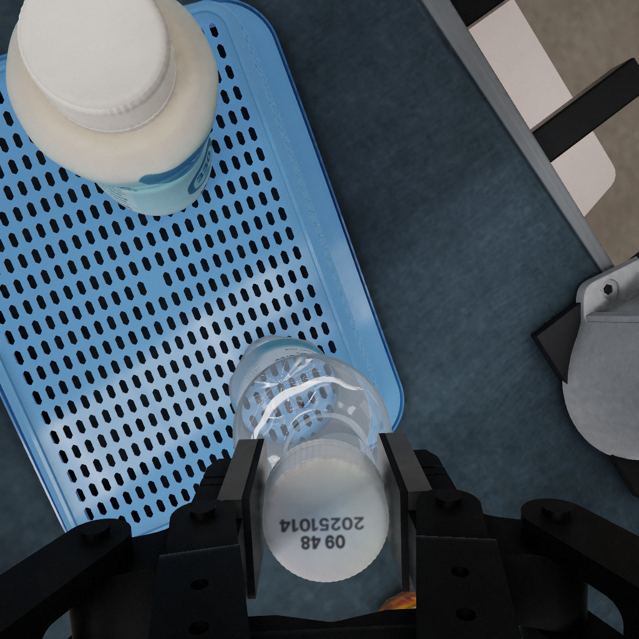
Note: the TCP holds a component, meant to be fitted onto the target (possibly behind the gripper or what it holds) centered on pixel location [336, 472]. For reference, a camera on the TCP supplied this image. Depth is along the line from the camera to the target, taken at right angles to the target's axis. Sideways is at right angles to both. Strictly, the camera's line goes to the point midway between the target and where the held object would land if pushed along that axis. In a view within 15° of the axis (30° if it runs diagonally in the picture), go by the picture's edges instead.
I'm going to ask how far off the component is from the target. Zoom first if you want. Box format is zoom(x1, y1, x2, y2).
zoom(180, 330, 450, 600)
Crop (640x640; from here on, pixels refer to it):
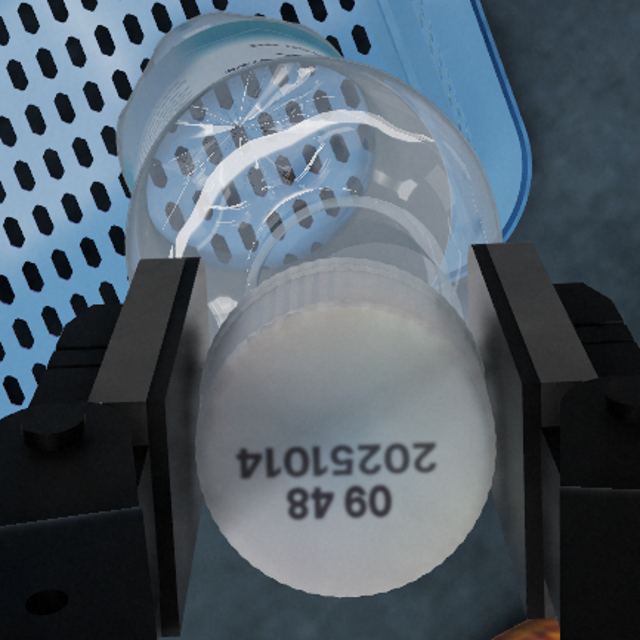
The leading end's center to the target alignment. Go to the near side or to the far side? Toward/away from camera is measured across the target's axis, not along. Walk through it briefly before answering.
Leading end at (343, 399), target at (372, 336)
Gap along the axis ≈ 33.2 mm
Pushed straight on, it lands at (296, 305)
Its miss has a component of 66.2 px to the near side
Scale that way ≈ 7.39 px/mm
Offset = 66.2 / 7.39 = 9.0 mm
=> Far side
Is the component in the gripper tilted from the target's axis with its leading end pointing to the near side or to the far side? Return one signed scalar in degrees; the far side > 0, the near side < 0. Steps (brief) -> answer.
Leading end at (343, 399)
10 mm back along its center line: (345, 434)
If it were straight, that would be at (362, 436)
The difference has a component of 10.4 px to the near side
At about 9.62 px/mm, that's 10.4 / 9.62 = 1.1 mm
Its rear end leans asin(1.1 / 10) = 6° that way, so its leading end points to the far side
=> 6
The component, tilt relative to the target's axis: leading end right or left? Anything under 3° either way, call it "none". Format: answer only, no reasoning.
Right
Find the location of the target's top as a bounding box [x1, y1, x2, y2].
[278, 243, 464, 428]
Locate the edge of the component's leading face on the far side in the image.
(412, 524)
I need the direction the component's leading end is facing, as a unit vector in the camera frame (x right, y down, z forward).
[0.00, -0.04, 1.00]
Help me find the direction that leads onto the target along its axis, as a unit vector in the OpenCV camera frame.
[-0.18, -0.07, 0.98]
